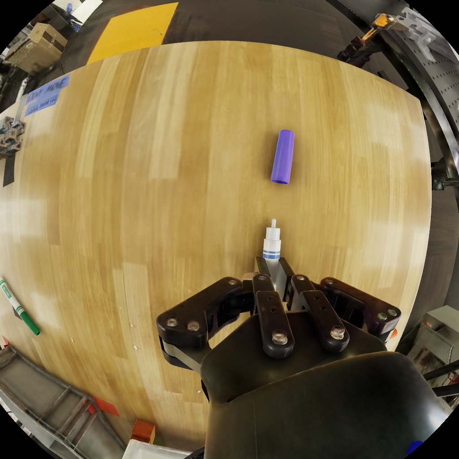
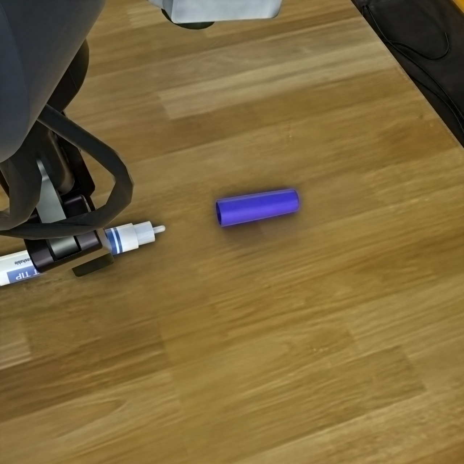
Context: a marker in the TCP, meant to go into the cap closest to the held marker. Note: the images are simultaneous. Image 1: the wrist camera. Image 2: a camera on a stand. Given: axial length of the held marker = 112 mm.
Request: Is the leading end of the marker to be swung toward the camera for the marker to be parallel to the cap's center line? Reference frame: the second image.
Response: Yes
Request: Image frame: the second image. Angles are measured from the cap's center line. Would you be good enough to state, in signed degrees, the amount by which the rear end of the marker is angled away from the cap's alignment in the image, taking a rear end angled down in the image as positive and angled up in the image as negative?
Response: +5°
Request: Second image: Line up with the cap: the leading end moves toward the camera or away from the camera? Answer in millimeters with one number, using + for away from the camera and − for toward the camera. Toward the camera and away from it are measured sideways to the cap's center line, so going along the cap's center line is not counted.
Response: -1.4
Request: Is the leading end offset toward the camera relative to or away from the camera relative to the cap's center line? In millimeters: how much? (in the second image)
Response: Away, 1.4 mm
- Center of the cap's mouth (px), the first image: (279, 182)
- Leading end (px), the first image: (274, 218)
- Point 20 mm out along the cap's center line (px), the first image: (275, 206)
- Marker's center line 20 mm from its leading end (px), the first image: (272, 242)
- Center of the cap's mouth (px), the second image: (218, 213)
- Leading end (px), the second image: (165, 227)
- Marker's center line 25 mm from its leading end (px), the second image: (121, 239)
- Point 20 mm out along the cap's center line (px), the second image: (183, 219)
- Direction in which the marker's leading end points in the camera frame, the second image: [0.93, -0.26, 0.26]
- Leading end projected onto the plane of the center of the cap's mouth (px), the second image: (219, 218)
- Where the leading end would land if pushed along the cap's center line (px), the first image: (280, 182)
